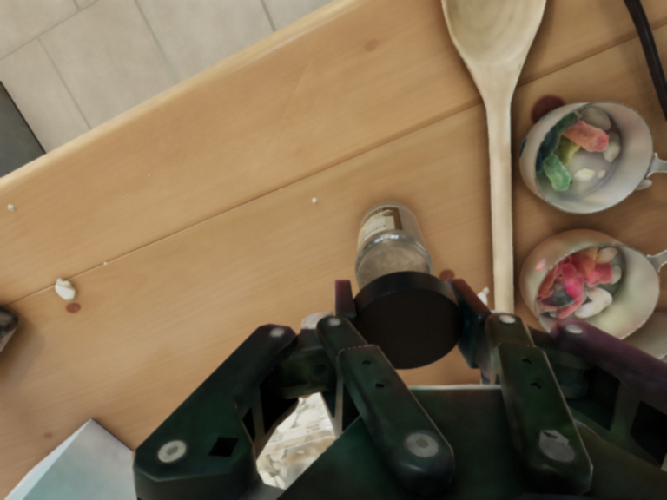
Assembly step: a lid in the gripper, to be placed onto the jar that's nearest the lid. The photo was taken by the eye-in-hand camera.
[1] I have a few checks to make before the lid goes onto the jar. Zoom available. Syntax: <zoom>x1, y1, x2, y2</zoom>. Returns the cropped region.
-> <zoom>290, 190, 490, 390</zoom>
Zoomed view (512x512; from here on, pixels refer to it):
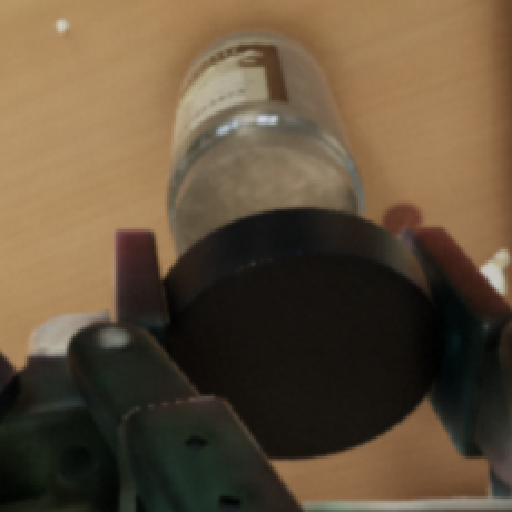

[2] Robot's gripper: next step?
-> Tilt the lid's tail end 3.8° left and 13.6° to the near side, pivoting on its leading end. Shift the lid 1.9 mm left. Then push it straight on.
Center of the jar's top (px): [267, 235]
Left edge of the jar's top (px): [173, 245]
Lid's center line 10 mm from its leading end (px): [298, 362]
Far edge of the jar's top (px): [278, 319]
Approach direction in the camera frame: [0.10, -0.35, 0.93]
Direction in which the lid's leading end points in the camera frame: [0.00, -0.55, 0.84]

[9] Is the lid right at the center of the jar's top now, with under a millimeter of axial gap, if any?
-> No
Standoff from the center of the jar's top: 31.5 mm
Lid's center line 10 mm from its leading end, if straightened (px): [292, 350]
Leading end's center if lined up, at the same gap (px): [277, 320]
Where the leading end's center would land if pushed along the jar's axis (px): [277, 232]
